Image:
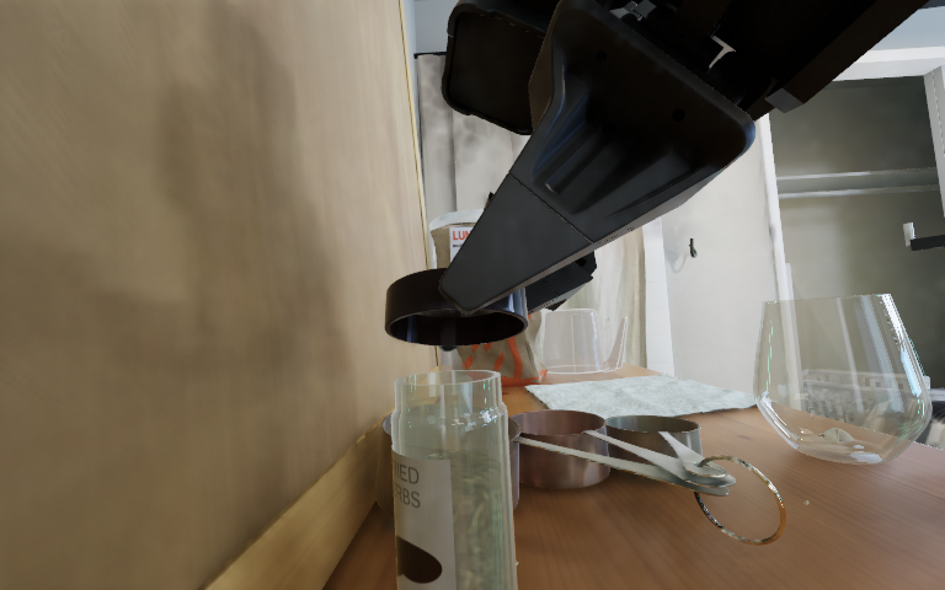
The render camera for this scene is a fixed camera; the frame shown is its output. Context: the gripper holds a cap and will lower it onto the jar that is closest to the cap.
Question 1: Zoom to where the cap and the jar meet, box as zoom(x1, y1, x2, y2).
zoom(320, 270, 580, 530)
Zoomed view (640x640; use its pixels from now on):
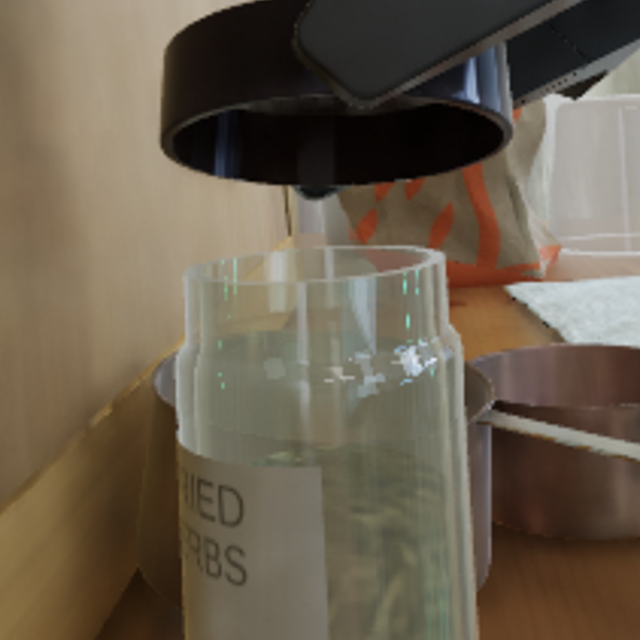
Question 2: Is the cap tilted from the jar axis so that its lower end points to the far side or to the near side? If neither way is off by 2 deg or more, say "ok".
near side
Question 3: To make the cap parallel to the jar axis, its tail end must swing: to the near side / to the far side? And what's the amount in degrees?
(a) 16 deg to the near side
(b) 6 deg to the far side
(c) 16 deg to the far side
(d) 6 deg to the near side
a
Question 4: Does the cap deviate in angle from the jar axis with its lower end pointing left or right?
left
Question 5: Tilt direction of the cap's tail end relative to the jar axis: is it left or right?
right
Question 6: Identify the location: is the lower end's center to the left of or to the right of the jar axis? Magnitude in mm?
4 mm right
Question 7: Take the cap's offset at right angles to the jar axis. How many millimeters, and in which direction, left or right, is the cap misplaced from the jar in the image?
4 mm, right
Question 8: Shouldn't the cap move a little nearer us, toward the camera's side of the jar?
No
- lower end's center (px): (338,147)
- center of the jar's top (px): (315,262)
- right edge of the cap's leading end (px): (511,142)
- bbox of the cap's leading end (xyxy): [158, 92, 513, 187]
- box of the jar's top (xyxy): [183, 245, 445, 284]
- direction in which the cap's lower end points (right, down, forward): [0.04, 0.94, -0.35]
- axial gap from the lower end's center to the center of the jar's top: 17 mm
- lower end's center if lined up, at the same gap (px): (309,147)
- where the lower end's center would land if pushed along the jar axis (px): (345,283)
